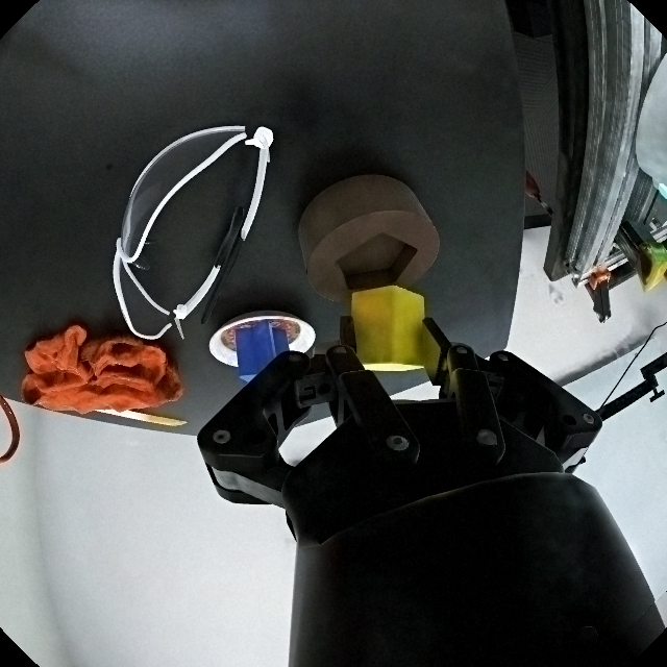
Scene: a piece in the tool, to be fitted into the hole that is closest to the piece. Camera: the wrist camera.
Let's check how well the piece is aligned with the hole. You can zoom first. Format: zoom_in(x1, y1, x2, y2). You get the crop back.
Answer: zoom_in(290, 200, 500, 410)
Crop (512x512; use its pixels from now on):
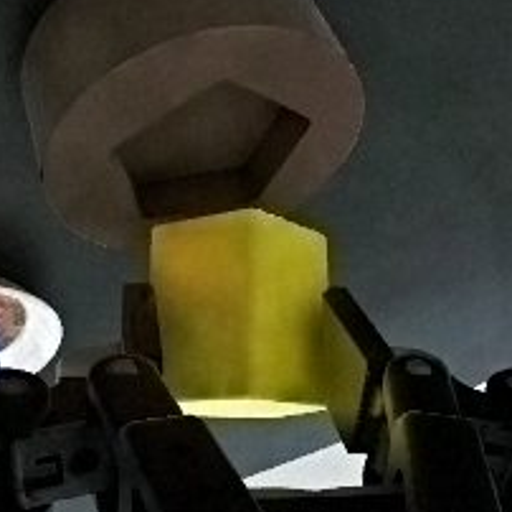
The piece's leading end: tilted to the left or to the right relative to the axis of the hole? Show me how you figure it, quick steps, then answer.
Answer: Leading end at (236,239)
30 mm back along its center line: (236,367)
If it were straight, that would be at (276,353)
The difference has a component of 43.6 px to the left
At about 4.52 px/mm, that's 43.6 / 4.52 = 9.6 mm
Its back end leans asin(9.6 / 30) = 19° that way, so its leading end points to the right
Answer: Right
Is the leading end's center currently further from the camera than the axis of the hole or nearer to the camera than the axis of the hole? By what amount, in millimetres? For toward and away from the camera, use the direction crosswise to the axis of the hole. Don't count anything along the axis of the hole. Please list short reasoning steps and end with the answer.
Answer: Leading end at (236,239), hole at (210,157)
Gap along the axis ≈ 10.1 mm
Pushed straight in, it lands at (223,205)
Its miss has a component of 49.6 px further from the camera
Scale that way ≈ 2.48 px/mm
Offset = 49.6 / 2.48 = 20.0 mm
Answer: 20.0 mm further
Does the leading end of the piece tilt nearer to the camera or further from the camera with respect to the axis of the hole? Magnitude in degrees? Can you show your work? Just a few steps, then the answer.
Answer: If it were straight, the piece would be seen about 60° from end-on
It's seen about 71° from end-on
Its back end leans 71 - 60 = 11° further from the camera, so its leading end points nearer to the camera
Answer: 11 degrees nearer
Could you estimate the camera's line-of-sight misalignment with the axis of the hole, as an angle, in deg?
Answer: 54
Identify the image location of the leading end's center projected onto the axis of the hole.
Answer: (224,193)
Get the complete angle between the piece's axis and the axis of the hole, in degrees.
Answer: 21
